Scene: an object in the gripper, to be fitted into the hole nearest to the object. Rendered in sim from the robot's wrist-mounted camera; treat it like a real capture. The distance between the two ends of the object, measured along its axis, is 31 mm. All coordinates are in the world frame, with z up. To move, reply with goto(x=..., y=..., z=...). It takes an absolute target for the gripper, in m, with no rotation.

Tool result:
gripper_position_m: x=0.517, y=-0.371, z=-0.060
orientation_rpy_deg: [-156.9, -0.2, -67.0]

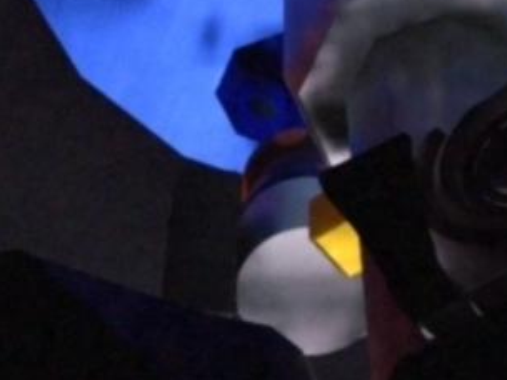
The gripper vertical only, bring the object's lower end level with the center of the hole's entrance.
goto(x=0.517, y=-0.371, z=-0.066)
